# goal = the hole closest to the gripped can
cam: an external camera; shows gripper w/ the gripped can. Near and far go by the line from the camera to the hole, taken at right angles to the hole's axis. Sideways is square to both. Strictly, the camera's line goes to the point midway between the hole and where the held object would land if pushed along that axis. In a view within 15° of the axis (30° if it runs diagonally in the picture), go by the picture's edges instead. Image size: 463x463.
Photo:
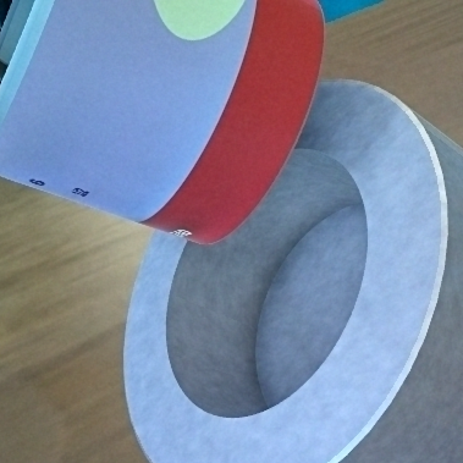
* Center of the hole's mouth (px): [255, 277]
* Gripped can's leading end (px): [247, 119]
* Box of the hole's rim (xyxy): [166, 148, 367, 417]
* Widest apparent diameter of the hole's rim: 285 px
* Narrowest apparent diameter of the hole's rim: 179 px
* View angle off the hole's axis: 51.3°
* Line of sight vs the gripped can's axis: 69.3°
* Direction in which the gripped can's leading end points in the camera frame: [0.85, 0.33, 0.41]
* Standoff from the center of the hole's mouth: 13 mm
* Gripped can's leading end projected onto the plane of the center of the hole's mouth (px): [285, 142]
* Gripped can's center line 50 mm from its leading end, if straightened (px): [67, 6]
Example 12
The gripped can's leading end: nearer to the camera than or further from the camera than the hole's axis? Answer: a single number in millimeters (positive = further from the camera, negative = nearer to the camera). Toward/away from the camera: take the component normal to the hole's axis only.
15
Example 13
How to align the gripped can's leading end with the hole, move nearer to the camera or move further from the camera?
Nearer
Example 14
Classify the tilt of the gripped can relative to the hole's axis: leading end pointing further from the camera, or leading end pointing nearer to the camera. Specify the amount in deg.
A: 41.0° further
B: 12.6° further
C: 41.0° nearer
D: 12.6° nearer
D
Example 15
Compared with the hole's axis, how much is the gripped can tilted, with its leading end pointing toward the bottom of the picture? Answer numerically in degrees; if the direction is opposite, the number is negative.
-5.6
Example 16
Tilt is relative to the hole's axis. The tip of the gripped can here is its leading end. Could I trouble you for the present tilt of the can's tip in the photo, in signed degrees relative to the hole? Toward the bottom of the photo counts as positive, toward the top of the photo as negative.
-5.6°
